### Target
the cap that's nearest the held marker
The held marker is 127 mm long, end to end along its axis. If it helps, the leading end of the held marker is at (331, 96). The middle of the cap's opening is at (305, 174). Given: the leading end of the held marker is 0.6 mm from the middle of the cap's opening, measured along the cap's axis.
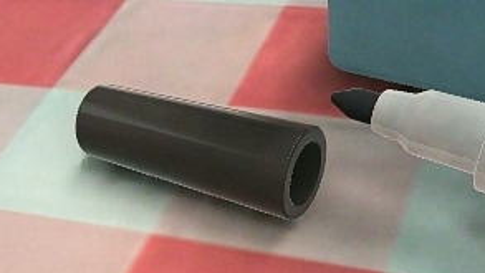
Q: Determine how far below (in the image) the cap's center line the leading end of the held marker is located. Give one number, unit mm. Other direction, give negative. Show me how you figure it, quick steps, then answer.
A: Leading end at (331, 96), cap at (305, 174)
Gap along the axis ≈ 0.6 mm
Pushed straight in, it lands at (328, 96)
Its miss has a component of 81.1 px toward the top of the picture
Scale that way ≈ 6.18 px/mm
Offset = 81.1 / 6.18 = 13.1 mm
Final answer: -13.1
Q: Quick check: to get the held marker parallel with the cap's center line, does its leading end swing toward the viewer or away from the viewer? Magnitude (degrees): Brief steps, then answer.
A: If it were straight, the held marker would be seen about 68° from end-on
It's seen about 72° from end-on
Its tail end leans 72 - 68 = 4° away from the viewer, so its leading end points toward the viewer
Final answer: Away, 4°
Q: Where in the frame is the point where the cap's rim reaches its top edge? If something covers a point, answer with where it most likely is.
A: (314, 141)
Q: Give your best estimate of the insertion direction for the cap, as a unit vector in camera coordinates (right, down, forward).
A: [-0.81, -0.31, 0.50]
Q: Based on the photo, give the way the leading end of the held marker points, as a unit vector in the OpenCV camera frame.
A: [-0.83, -0.36, 0.43]
